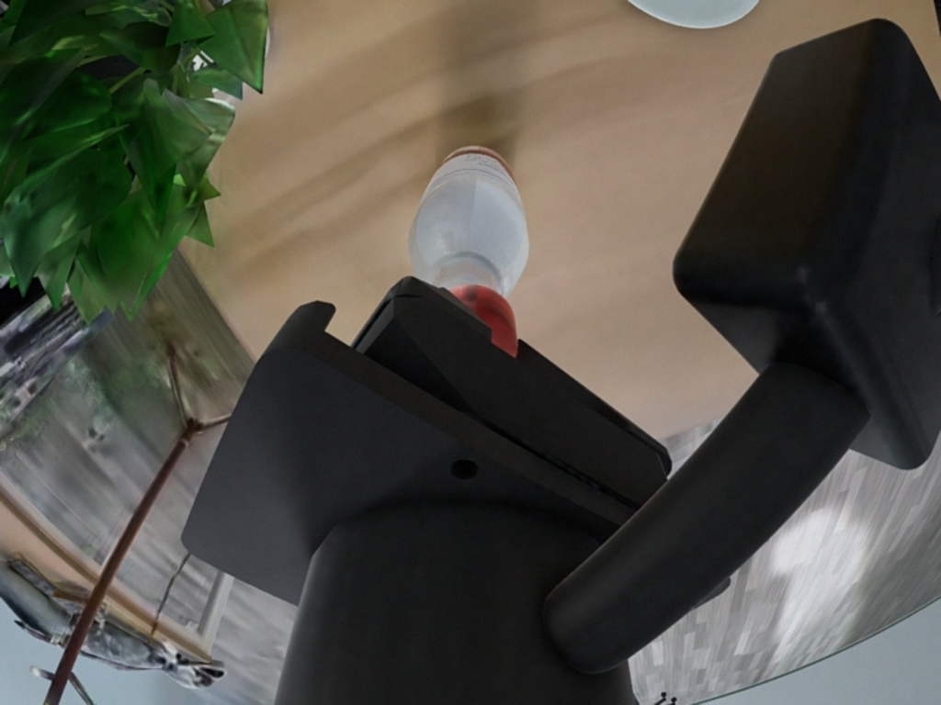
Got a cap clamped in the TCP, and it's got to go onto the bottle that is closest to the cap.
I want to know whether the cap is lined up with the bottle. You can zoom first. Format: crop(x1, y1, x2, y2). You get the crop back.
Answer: crop(390, 240, 550, 400)
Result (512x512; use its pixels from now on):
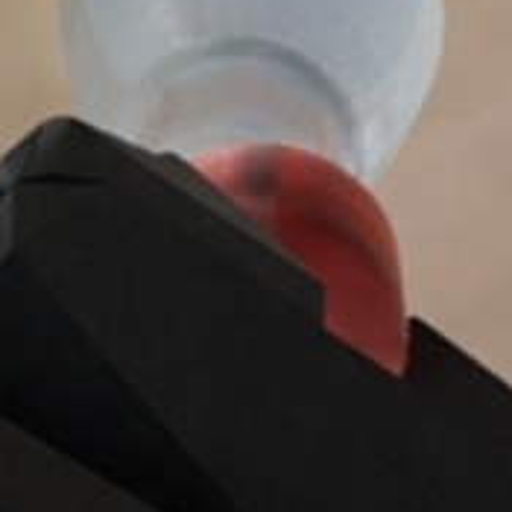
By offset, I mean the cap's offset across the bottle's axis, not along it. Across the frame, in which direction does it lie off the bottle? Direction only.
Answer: right
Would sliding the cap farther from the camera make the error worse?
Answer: Yes
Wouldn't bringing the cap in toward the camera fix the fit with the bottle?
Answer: Yes
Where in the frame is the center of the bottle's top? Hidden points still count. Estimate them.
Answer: [232, 210]
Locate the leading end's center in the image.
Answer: [260, 275]
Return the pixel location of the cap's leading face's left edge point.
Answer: [117, 267]
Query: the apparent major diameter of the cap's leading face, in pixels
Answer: 279
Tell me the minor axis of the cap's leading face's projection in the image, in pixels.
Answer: 249
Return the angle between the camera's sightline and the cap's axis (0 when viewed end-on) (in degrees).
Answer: 29
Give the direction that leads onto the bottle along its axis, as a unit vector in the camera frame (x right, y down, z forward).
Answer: [0.02, -0.54, 0.84]
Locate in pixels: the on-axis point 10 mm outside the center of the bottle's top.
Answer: [229, 251]
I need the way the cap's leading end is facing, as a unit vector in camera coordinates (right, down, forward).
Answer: [0.02, -0.54, 0.84]
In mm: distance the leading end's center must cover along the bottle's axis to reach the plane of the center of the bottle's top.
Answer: 9 mm
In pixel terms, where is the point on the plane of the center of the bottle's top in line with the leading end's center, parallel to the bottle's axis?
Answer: [262, 238]
